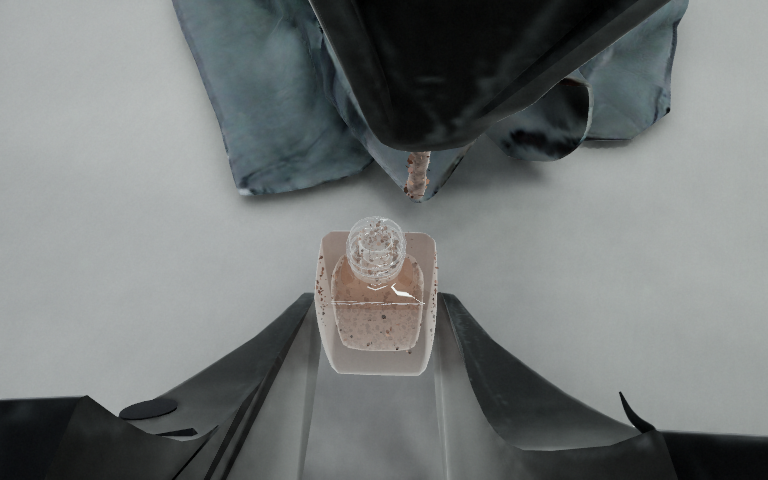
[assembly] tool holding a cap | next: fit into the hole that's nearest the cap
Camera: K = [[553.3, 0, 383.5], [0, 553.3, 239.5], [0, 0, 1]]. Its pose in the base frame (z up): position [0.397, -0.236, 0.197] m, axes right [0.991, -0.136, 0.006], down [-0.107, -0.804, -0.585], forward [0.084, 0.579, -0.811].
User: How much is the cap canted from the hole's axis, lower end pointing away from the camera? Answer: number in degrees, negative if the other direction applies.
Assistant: +8
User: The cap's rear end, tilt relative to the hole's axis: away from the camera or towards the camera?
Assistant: Towards
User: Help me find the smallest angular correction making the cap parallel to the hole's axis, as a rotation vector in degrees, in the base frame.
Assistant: [-8, 1, 0]
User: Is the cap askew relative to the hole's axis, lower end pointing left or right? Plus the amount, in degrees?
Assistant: Left, 1 degree
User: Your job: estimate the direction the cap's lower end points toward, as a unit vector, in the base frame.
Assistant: [0.01, 0.15, -0.99]
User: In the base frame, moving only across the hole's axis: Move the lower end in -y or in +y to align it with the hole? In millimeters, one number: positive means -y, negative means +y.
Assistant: +3.9
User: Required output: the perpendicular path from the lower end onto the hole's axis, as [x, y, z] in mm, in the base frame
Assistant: [-7.8, -3.9, 0.0]
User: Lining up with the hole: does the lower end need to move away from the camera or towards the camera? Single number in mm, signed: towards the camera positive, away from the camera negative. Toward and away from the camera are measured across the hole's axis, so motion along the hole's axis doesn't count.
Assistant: +5.2
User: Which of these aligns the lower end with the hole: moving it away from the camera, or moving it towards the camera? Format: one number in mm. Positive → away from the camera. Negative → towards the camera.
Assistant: -5.2
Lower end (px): (413, 193)
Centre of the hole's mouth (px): (375, 236)
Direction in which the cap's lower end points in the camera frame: [-0.01, 0.46, 0.89]
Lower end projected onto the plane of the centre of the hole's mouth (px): (411, 216)
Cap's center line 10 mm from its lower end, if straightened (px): (416, 155)
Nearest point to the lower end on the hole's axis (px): (375, 213)
